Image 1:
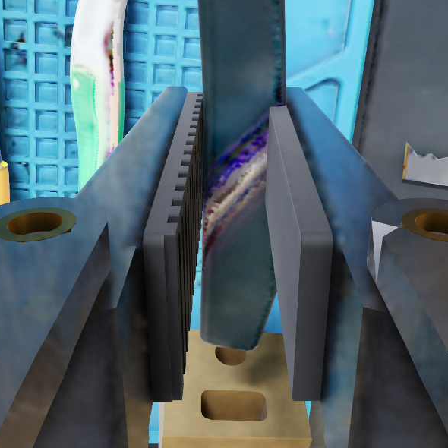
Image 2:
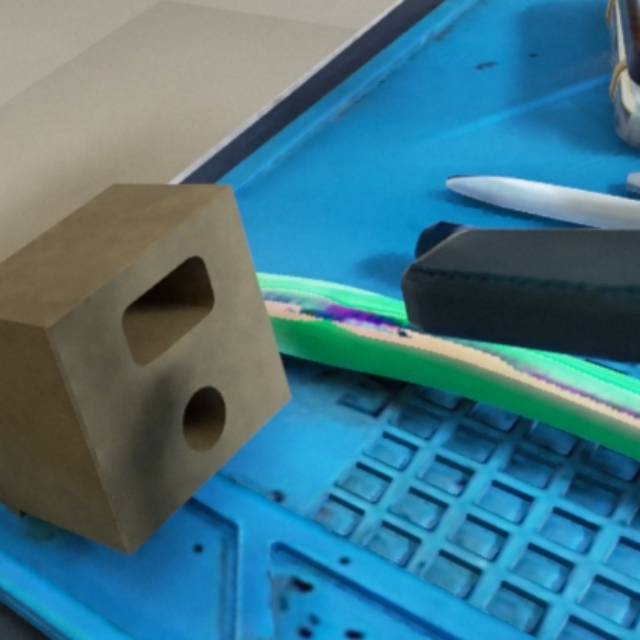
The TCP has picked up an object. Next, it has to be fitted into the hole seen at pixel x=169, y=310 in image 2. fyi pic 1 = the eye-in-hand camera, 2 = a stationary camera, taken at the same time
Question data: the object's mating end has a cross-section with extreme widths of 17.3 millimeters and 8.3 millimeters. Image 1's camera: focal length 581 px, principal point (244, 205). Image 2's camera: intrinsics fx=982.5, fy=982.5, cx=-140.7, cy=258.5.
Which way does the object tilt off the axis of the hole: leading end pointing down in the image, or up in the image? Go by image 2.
Down

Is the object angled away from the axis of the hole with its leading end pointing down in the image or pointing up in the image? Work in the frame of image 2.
Down

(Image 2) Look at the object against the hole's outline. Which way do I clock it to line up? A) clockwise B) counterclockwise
B

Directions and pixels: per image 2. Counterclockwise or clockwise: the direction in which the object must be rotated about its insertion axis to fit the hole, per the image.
counterclockwise

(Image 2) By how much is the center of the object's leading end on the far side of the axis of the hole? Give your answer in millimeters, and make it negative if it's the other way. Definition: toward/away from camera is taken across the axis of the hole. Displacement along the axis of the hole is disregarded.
1

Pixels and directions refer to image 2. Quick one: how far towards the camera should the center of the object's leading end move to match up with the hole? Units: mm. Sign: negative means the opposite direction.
1

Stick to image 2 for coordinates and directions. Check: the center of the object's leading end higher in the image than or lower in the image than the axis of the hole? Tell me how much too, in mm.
7 mm higher

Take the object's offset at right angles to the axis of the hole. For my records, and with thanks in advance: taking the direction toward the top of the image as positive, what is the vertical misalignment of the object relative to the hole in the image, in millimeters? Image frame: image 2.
+7 mm

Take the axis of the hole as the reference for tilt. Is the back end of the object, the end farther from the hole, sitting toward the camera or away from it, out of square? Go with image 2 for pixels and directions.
Away from it

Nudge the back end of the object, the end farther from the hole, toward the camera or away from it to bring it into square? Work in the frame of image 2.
Toward the camera

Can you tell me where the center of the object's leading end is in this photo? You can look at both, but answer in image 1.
(236, 341)

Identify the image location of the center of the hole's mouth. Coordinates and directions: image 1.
(233, 405)

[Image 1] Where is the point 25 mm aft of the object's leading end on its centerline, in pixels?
(235, 263)

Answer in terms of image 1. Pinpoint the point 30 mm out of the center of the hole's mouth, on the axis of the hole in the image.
(249, 334)

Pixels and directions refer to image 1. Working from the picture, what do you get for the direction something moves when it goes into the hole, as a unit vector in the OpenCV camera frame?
[-0.14, 0.80, 0.58]

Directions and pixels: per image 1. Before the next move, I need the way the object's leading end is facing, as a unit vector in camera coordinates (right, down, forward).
[-0.01, 0.82, 0.58]

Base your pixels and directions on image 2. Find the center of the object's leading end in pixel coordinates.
(414, 285)

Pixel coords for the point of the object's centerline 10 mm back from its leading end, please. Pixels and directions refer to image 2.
(515, 289)

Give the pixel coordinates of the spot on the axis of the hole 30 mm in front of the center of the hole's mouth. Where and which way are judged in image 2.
(376, 339)

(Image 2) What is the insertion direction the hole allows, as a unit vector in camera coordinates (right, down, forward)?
[-0.54, -0.07, 0.84]

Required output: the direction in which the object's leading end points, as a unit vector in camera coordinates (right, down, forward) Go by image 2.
[-0.64, -0.02, 0.76]

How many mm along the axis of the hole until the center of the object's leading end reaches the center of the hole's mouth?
33 mm

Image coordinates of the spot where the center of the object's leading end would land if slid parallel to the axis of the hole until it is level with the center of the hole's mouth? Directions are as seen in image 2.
(178, 264)

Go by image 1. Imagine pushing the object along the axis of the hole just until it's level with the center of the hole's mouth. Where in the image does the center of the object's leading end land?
(220, 420)
